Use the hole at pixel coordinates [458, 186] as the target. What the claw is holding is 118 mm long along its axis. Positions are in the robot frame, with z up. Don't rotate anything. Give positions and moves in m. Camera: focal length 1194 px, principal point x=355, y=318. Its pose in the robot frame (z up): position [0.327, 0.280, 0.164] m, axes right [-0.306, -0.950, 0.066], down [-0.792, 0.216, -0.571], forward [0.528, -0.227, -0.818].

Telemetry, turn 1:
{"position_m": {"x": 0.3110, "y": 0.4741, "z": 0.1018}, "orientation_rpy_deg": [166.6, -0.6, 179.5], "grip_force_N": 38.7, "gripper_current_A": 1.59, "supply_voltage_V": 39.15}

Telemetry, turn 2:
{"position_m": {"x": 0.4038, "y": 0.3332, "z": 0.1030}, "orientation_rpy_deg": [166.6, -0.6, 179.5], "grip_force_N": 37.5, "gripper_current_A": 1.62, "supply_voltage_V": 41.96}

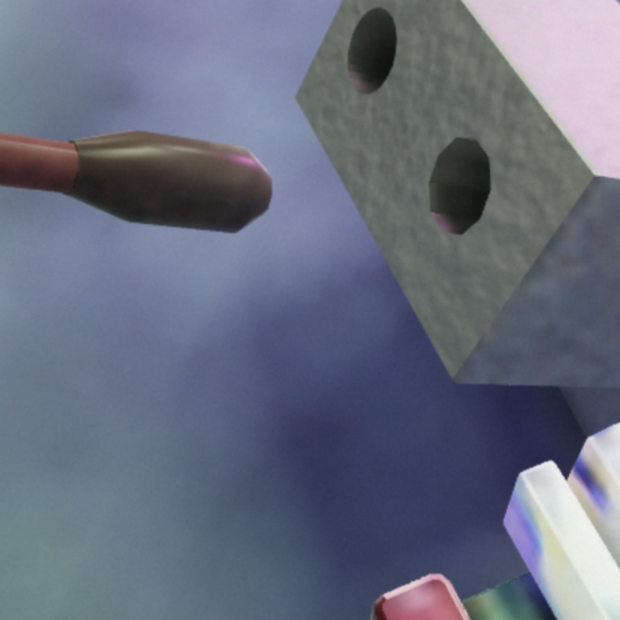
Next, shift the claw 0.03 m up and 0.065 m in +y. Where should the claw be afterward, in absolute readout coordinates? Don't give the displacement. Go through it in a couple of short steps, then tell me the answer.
Now at {"x": 0.4038, "y": 0.3332, "z": 0.1030}
Move by {"x": 0.0000, "y": 0.0650, "z": 0.0300}
x: 0.4038 + 0.0000 = 0.4038
y: 0.3332 + 0.0650 = 0.3982
z: 0.1030 + 0.0300 = 0.1330
So: {"x": 0.4038, "y": 0.3982, "z": 0.1330}

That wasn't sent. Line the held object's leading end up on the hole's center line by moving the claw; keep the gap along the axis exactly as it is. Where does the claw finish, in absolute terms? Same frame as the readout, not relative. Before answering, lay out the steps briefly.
Now at {"x": 0.4038, "y": 0.3332, "z": 0.1030}
Move by {"x": 0.0094, "y": 0.0016, "z": -0.0034}
x: 0.4038 + 0.0094 = 0.4132
y: 0.3332 + 0.0016 = 0.3348
z: 0.1030 - 0.0034 = 0.0996
So: {"x": 0.4132, "y": 0.3348, "z": 0.0996}

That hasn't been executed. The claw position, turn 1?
{"x": 0.3110, "y": 0.4741, "z": 0.1018}

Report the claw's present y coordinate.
0.3332
